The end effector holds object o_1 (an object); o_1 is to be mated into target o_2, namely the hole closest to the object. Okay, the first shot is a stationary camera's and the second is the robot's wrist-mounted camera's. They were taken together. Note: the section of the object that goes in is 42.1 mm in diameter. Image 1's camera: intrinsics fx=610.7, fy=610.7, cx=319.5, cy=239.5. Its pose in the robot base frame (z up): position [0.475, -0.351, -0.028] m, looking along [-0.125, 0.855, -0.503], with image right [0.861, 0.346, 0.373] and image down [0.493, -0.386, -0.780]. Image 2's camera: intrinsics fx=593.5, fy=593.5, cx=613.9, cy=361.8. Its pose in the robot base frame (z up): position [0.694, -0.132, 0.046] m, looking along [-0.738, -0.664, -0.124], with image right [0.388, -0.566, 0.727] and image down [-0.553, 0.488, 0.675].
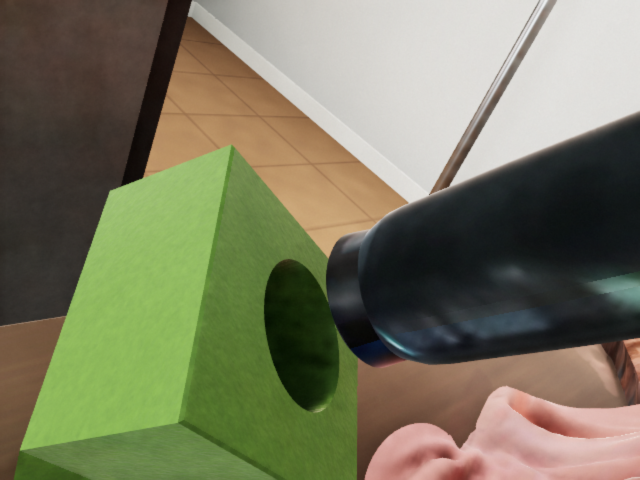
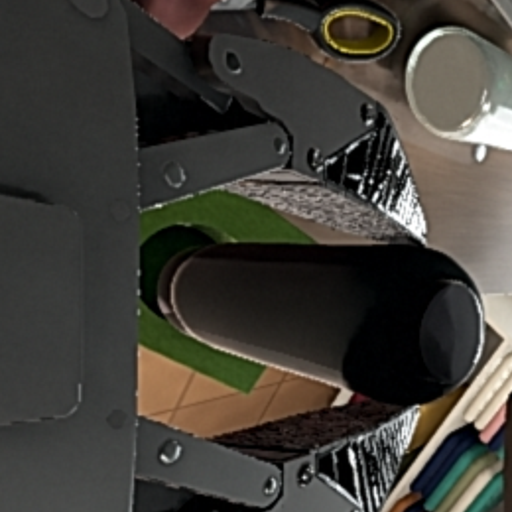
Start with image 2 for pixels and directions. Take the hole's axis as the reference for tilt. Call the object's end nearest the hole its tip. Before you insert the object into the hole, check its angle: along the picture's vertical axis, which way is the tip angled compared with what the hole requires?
Up

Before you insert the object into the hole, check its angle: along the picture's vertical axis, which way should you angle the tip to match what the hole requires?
Down

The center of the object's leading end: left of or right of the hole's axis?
Left

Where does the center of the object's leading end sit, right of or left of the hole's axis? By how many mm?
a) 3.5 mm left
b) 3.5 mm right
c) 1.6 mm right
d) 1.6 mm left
d

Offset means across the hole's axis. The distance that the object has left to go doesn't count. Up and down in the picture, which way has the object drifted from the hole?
Down

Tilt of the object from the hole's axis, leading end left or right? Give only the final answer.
Left

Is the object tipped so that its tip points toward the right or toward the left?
Its tip points toward the left.
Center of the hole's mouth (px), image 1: [305, 333]
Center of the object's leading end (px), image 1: [366, 299]
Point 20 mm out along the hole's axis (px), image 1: [370, 318]
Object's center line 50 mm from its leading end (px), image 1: [548, 250]
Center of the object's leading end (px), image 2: [209, 292]
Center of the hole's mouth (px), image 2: [197, 276]
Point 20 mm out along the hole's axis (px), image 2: [212, 279]
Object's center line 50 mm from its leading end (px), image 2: [285, 305]
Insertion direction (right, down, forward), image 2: [-0.75, -0.15, 0.64]
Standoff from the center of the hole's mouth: 19.7 mm
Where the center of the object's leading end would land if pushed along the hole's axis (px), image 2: [194, 289]
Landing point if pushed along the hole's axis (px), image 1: [302, 314]

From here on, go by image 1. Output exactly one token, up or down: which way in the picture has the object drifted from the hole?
up

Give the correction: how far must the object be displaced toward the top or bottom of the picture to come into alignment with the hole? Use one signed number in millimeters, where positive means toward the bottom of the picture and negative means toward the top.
+5.3 mm
